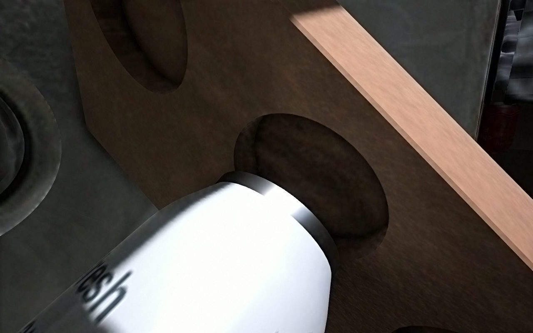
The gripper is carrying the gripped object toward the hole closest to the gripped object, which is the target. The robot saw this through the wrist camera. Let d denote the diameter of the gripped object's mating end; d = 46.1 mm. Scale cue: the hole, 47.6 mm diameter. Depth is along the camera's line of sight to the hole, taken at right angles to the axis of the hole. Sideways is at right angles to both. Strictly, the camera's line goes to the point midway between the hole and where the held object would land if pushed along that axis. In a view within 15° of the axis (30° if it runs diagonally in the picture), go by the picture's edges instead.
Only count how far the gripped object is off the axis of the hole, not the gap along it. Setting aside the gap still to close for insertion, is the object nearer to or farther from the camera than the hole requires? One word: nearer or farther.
farther
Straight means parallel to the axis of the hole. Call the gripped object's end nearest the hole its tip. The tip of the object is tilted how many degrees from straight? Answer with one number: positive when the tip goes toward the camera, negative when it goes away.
+7°
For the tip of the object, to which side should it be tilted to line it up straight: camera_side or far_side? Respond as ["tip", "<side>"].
["tip", "far_side"]
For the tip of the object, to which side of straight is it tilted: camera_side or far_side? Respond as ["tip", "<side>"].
["tip", "camera_side"]
